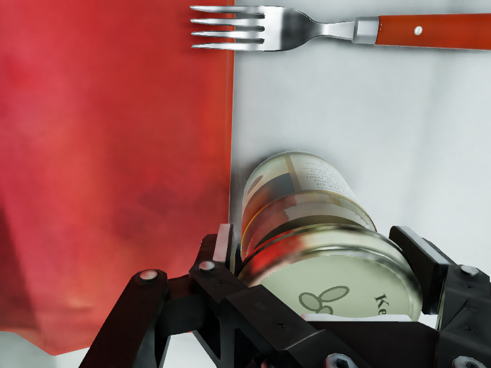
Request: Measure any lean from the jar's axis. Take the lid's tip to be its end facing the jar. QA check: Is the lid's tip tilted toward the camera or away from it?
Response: The tip is tilted 6° toward the camera.
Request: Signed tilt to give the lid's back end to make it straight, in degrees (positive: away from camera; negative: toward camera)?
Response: -6°
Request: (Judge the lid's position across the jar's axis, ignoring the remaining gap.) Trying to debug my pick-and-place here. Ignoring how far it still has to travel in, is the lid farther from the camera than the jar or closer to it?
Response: Closer
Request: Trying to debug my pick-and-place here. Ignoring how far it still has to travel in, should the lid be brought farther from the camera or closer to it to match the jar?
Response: Farther
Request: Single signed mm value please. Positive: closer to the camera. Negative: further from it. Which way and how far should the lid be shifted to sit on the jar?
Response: -6
